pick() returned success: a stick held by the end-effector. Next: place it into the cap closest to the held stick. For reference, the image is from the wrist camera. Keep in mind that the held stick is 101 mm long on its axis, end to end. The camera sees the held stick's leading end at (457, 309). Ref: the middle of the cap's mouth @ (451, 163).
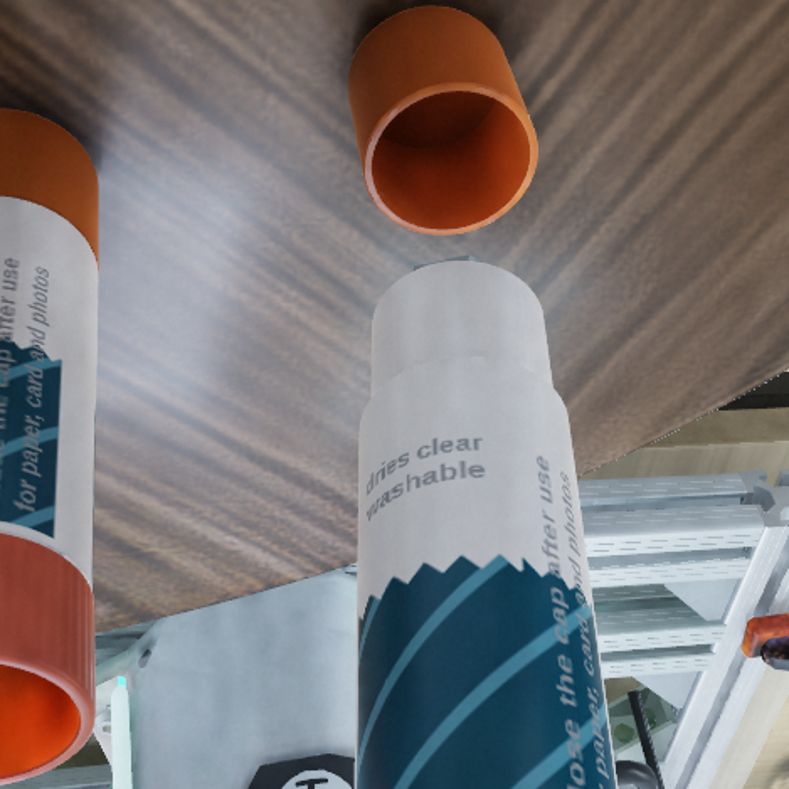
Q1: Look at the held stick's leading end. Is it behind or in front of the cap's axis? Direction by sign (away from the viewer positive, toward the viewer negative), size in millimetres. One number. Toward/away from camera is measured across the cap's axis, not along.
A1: 4.1

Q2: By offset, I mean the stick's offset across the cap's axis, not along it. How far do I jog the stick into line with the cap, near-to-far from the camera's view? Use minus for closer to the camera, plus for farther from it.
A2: -4.1 mm

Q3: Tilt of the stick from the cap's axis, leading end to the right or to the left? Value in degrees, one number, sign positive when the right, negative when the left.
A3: 8

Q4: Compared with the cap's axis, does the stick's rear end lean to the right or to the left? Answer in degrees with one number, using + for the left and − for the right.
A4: 8

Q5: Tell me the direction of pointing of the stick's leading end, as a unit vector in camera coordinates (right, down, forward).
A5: [-0.05, -0.76, 0.64]

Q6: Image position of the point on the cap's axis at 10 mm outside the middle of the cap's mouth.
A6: (463, 203)

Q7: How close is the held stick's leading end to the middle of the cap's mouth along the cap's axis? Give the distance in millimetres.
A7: 26.7 mm

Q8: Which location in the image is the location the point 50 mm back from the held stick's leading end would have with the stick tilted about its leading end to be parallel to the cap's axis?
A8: (533, 598)

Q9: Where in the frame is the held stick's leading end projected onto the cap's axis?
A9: (485, 277)

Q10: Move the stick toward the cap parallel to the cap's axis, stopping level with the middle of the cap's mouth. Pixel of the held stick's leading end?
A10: (426, 194)
